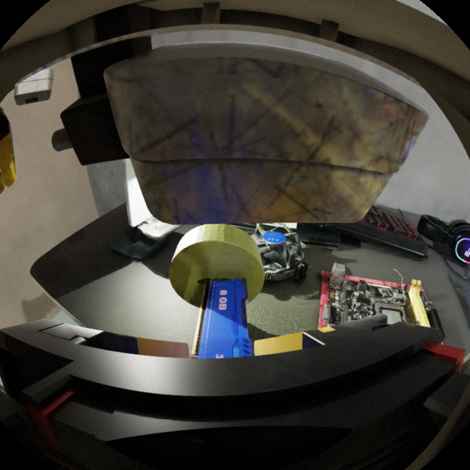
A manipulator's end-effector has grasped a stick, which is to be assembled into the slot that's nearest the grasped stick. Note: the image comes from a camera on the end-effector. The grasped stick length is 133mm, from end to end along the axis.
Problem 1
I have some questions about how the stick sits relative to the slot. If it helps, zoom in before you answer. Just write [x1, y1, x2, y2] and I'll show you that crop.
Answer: [160, 230, 310, 380]
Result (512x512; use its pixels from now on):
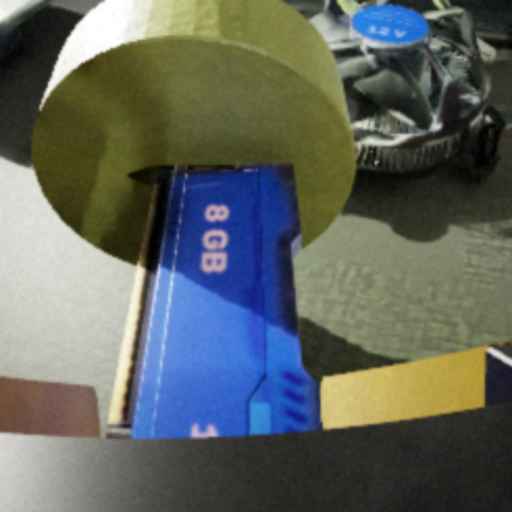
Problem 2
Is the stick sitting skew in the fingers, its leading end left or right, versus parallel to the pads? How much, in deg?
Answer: Right, 4°
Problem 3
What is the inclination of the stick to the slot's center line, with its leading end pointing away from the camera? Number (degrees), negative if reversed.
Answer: 11
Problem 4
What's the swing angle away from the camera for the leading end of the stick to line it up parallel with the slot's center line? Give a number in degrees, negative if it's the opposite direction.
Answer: -11
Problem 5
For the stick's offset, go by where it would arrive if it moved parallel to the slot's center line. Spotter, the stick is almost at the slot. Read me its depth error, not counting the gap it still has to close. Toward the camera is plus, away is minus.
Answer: +7.8 mm
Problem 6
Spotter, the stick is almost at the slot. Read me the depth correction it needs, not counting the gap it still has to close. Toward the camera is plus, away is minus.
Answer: -7.8 mm
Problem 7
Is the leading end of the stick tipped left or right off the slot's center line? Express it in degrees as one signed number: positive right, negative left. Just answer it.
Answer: 1
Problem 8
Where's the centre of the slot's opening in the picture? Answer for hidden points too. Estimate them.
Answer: (192, 176)
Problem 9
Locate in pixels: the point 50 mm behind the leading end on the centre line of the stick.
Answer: (217, 311)
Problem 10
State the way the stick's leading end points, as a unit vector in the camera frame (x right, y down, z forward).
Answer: [-0.01, -0.33, 0.95]
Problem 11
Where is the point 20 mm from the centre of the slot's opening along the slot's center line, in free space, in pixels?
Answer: (187, 233)
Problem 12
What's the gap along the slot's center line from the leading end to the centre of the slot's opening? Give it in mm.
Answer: 6.0 mm
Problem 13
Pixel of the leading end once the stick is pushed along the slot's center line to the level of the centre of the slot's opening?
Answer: (225, 155)
